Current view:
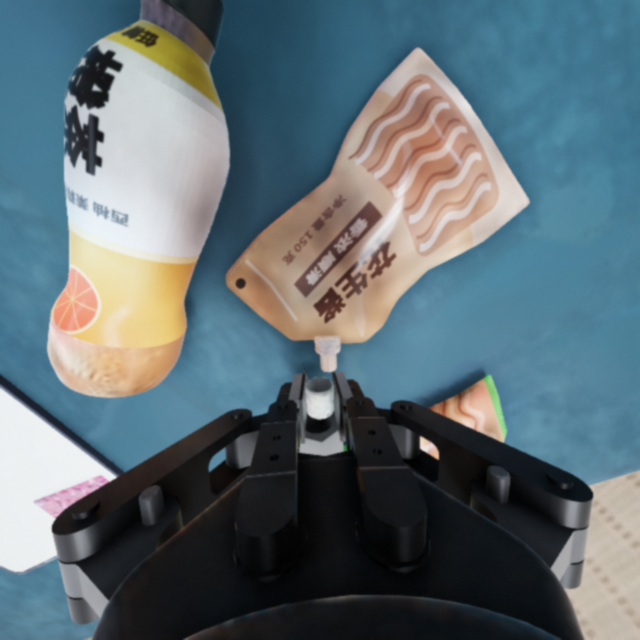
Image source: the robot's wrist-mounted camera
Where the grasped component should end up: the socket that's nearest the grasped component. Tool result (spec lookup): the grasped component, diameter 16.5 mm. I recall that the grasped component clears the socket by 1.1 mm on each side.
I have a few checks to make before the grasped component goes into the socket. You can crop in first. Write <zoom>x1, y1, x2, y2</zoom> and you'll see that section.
<zoom>260, 370, 360, 470</zoom>
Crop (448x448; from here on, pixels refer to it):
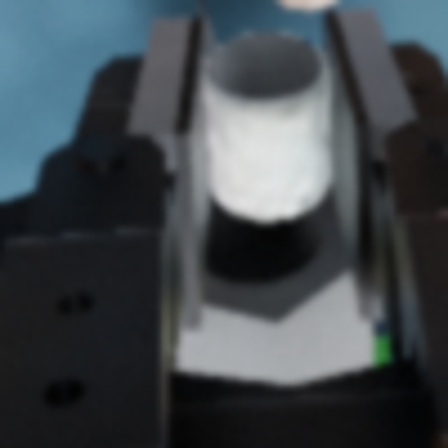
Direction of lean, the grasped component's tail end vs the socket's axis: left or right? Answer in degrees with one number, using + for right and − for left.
1
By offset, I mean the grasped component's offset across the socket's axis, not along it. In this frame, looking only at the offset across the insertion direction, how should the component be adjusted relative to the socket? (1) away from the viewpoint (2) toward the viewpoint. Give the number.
2
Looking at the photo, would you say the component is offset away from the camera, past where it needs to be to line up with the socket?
Yes
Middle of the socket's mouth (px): (254, 228)
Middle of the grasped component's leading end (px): (270, 181)
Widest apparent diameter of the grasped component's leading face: 122 px
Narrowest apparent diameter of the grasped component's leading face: 88 px
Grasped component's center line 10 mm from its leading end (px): (267, 122)
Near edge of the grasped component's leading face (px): (273, 227)
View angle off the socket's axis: 47 deg
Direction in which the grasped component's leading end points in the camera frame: [0.03, 0.92, 0.40]
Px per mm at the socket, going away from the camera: 5.5
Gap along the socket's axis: 6.3 mm
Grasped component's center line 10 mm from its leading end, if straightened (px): (266, 120)
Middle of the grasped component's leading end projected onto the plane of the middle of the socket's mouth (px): (272, 218)
